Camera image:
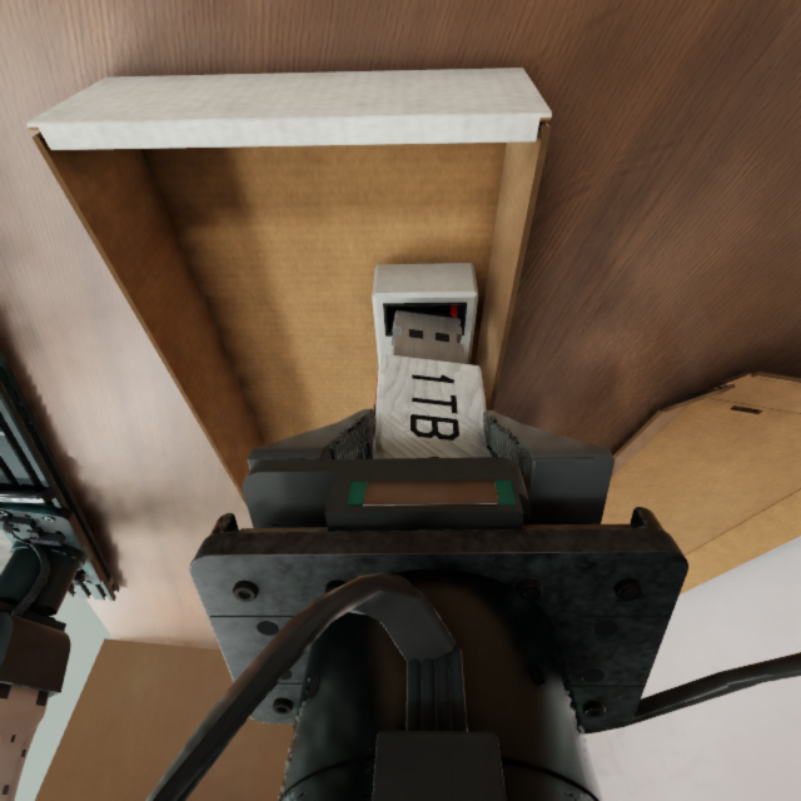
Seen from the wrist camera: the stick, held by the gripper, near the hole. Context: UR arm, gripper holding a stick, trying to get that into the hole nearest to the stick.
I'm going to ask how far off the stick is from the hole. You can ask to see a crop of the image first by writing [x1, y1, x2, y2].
[320, 300, 540, 520]
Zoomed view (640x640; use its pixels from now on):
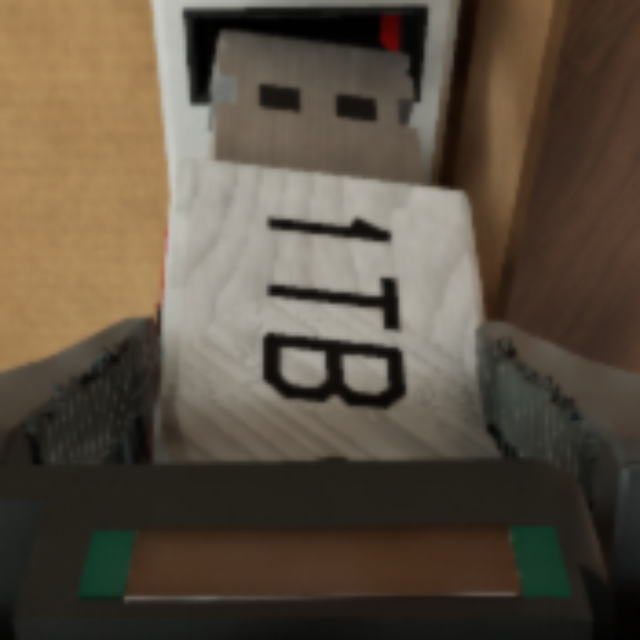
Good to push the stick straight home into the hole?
Not yet. Turn the stick 10° counterclockwise, as seen from its back end. Then slide it straight in.
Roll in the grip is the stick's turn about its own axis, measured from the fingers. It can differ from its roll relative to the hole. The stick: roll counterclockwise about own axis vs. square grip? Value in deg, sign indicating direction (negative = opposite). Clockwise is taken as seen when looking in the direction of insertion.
-12
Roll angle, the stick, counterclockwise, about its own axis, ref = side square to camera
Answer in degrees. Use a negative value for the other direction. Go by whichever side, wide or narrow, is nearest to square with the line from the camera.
-12
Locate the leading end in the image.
(308, 64)
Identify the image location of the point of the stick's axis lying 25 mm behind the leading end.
(311, 159)
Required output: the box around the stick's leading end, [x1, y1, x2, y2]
[211, 24, 408, 102]
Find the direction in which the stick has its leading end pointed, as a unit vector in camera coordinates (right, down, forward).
[0.02, -0.75, 0.66]
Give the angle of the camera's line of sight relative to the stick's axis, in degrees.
39
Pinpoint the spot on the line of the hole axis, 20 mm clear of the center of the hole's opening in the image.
(306, 130)
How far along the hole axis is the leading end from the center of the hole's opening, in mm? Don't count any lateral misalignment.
2.2 mm
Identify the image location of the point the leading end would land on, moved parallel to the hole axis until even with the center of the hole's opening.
(308, 57)
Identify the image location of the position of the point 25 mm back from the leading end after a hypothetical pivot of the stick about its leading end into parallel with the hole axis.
(311, 159)
